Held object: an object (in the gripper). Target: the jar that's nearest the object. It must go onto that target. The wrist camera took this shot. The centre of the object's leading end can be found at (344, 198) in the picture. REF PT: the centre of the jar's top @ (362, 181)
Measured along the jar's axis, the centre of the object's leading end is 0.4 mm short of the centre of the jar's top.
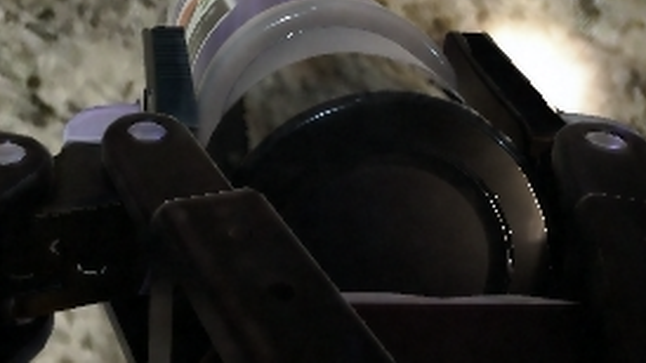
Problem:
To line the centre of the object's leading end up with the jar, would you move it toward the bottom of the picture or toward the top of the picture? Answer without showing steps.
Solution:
up
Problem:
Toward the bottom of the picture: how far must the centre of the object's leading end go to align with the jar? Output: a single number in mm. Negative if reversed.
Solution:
-2.5
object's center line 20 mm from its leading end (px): (381, 258)
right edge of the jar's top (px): (492, 180)
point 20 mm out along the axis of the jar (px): (403, 241)
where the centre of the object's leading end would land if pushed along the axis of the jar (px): (343, 197)
